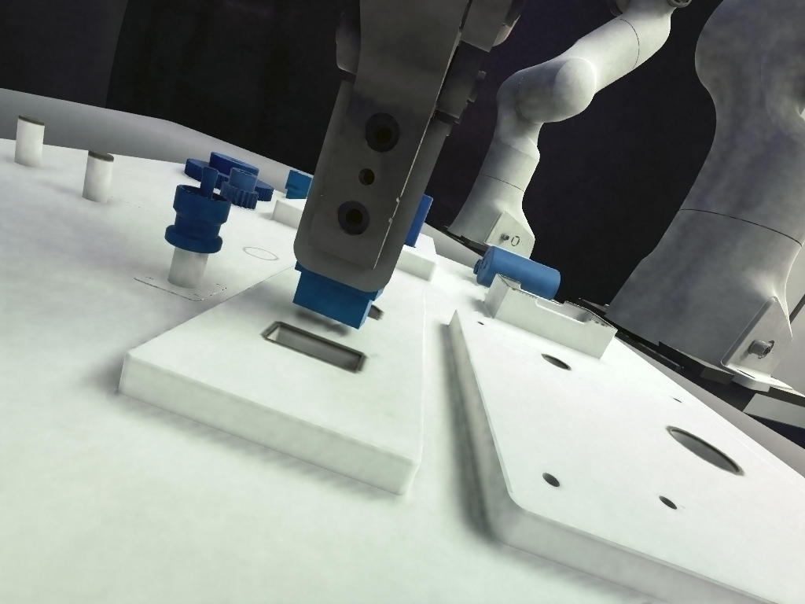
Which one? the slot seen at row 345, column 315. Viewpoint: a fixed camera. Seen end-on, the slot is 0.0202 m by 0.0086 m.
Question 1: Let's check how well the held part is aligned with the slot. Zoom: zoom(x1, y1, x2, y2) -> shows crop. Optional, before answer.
zoom(230, 250, 400, 420)
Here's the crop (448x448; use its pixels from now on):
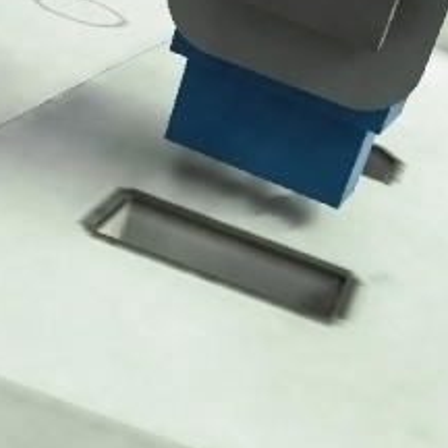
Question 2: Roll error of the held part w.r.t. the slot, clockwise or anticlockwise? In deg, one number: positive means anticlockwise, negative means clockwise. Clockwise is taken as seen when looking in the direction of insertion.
-4
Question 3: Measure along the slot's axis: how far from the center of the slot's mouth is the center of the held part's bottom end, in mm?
3.1 mm
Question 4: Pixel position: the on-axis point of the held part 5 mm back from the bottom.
[277, 118]
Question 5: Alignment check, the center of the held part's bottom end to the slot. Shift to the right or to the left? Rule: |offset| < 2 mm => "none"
none
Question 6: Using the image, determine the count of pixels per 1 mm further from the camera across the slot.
5.3
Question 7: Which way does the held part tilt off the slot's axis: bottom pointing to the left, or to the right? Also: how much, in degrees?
0 degrees
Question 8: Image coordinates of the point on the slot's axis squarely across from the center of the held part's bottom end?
[237, 220]
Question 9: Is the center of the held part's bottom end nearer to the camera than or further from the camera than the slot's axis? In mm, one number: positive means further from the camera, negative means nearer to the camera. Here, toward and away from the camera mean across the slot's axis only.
14.0
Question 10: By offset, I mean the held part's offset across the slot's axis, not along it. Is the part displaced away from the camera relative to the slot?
Yes
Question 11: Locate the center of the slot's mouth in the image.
[225, 252]
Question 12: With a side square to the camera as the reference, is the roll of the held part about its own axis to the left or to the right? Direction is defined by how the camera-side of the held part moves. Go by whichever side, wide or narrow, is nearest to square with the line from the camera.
left
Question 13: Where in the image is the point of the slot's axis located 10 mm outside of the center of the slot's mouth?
[262, 146]
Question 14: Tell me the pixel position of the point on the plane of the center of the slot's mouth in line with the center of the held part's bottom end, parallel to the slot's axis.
[251, 193]
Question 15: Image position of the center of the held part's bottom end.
[261, 165]
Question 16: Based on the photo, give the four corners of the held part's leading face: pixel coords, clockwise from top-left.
[163, 138], [188, 122], [354, 190], [339, 211]
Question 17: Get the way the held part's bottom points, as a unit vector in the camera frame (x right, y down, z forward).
[-0.36, 0.89, 0.27]
